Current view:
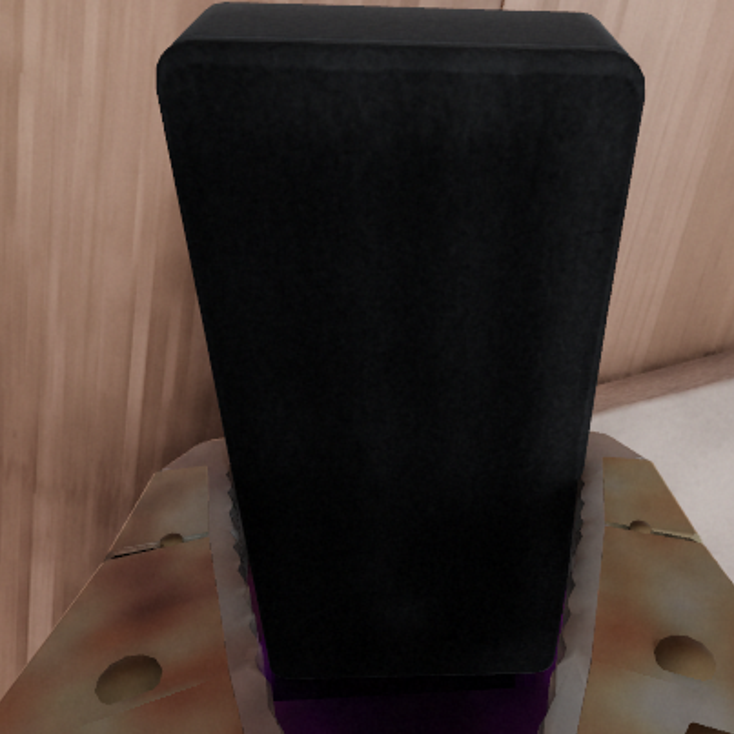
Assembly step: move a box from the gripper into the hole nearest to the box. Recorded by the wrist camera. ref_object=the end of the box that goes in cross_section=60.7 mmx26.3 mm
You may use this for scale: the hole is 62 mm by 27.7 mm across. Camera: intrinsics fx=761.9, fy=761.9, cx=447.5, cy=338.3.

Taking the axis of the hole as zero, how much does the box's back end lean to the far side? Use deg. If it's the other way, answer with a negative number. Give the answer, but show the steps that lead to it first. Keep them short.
If it were straight, the box would be seen about 50° from end-on
It's seen about 34° from end-on
Its back end leans 50 - 34 = 16° to the near side, so its leading end points to the far side
=> -16
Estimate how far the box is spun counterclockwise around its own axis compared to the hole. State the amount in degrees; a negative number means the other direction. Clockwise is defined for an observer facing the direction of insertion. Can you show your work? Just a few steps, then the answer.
Across its leading end, its midline runs from [286, 630] to [539, 623]
Matched to the hole, that would run from [286, 633] to [539, 620]
So it's rolled about 1° clockwise
=> -1
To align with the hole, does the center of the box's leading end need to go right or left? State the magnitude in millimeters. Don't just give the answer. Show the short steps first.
Leading end at [414, 626], hole at [394, 648]
Gap along the axis ≈ 6.0 mm
Pushed straight in, it lands at [414, 647]
Its miss has a component of 20.3 px right
Scale that way ≈ 4.33 px/mm
Offset = 20.3 / 4.33 = 4.7 mm
=> 4.7 mm left
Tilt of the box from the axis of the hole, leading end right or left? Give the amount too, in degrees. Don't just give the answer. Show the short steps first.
Leading end at [414, 626]
50 mm back along its center line: [413, 469]
If it were straight, that would be at [411, 429]
The difference has a component of 0.7 px right
At about 5.03 px/mm, that's 0.7 / 5.03 = 0.1 mm
Its back end leans asin(0.1 / 50) = 0° that way
=> 0°
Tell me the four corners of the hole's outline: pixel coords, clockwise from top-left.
[267, 614], [517, 602], [537, 686], [247, 702]
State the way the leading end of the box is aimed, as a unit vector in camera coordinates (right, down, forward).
[-0.02, 0.82, 0.57]
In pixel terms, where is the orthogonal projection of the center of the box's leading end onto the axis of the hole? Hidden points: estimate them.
[393, 627]
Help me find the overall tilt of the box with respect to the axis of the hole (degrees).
16
